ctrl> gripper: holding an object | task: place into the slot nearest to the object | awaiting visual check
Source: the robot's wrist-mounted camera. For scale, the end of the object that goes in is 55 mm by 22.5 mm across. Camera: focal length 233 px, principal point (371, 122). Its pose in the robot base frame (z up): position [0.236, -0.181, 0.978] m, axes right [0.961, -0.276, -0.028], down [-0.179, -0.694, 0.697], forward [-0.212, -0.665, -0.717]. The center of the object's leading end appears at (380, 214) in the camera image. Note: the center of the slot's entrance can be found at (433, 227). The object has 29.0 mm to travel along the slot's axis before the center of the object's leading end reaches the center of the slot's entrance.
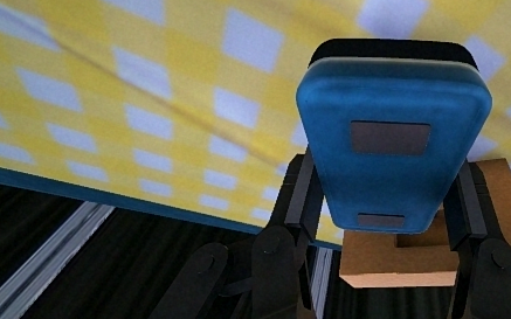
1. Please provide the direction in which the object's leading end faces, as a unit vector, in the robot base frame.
[-0.29, -0.96, -0.05]

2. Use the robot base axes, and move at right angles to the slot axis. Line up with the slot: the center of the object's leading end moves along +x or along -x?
+x

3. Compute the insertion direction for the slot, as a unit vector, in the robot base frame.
[-0.04, -1.00, 0.00]

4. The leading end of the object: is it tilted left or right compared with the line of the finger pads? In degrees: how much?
0°

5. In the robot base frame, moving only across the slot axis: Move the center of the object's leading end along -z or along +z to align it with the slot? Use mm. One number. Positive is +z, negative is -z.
-1.3

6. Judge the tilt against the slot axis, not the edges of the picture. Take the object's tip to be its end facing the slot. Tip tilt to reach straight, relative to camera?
6° toward the camera.

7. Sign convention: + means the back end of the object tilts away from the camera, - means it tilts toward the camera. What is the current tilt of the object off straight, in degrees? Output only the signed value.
-6

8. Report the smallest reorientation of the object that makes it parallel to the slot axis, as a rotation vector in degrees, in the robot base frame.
[-3, 0, 15]
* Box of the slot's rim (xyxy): [392, 207, 481, 248]
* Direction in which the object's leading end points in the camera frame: [-0.01, 0.68, 0.73]
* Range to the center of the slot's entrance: 18.4 cm
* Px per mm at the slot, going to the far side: 1.5
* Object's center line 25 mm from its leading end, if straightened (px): (370, 195)
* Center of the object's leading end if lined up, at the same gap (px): (430, 208)
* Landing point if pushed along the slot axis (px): (388, 232)
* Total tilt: 15°
